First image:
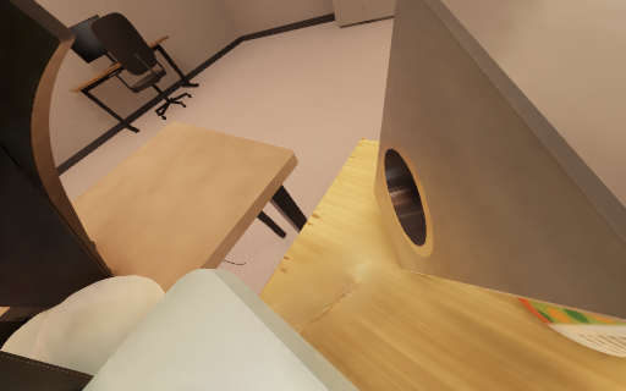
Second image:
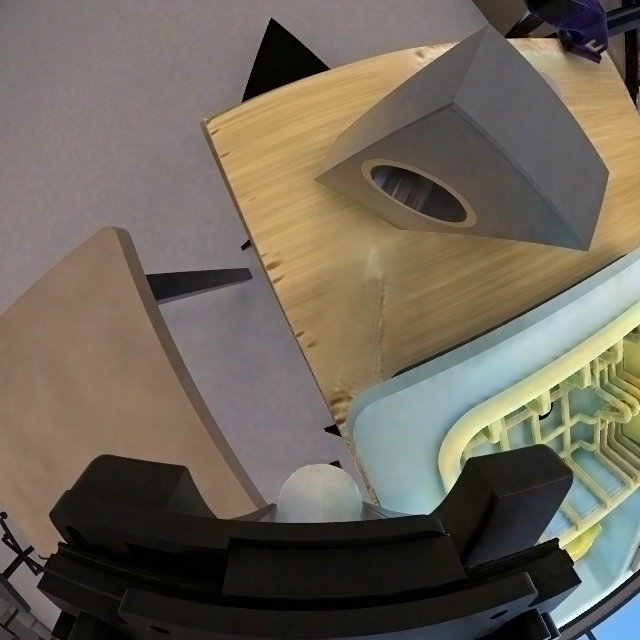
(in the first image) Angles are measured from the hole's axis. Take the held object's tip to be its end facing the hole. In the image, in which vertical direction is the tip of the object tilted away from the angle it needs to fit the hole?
Up

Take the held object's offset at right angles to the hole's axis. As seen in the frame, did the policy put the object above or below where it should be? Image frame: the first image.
Below

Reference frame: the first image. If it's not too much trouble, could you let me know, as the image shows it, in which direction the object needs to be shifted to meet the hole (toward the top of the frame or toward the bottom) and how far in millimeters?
Toward the top of the frame, 15.8 mm

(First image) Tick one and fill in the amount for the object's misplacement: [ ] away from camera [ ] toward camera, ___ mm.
Toward camera, 11.5 mm

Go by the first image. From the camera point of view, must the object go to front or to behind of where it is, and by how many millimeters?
To behind, 11.5 mm

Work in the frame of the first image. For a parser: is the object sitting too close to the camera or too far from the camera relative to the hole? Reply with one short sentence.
It is too close to the camera.

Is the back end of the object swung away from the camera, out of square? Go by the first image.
No
